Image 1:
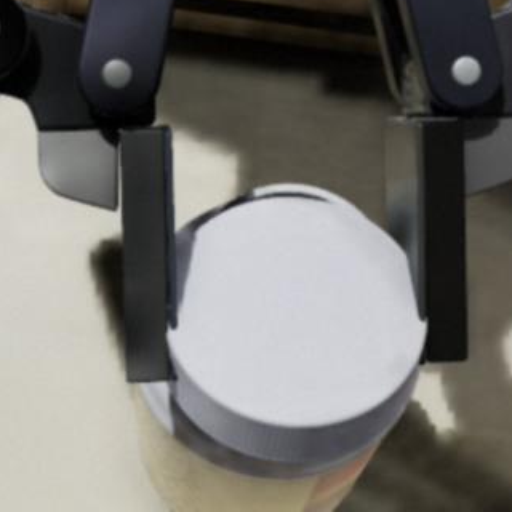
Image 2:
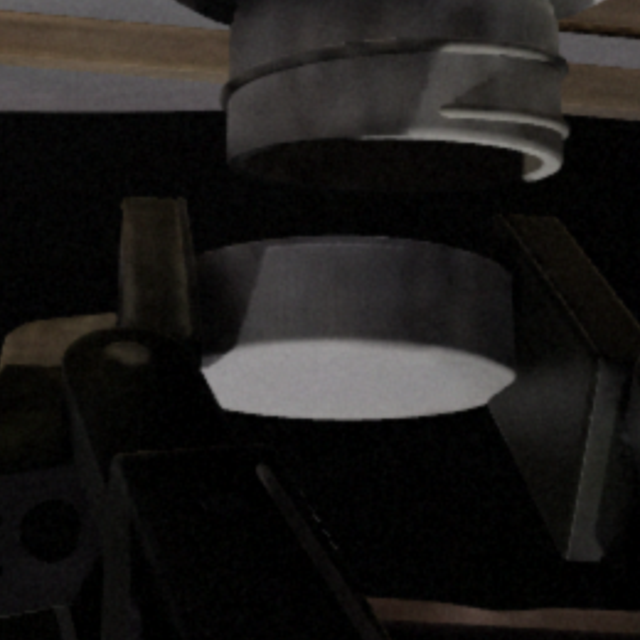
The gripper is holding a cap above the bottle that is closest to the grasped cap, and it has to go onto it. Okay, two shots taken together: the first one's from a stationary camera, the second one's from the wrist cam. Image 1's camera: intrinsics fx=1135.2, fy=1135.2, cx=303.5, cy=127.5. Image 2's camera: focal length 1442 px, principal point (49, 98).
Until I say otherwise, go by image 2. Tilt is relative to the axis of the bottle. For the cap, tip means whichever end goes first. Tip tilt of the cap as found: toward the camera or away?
As found, the tip is tilted 10° away from the camera.

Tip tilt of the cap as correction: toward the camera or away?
As correction, the tip should be tilted 10° toward the camera.

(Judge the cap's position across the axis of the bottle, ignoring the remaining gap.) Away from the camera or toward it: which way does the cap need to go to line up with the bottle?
toward

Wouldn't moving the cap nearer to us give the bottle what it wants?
Yes

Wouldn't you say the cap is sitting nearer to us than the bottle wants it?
No

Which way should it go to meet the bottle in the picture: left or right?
Right

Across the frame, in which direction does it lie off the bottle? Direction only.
left

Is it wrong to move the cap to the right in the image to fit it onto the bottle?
No

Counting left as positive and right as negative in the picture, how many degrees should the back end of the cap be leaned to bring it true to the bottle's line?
2°

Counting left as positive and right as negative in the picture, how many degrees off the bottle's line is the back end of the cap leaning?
-2°
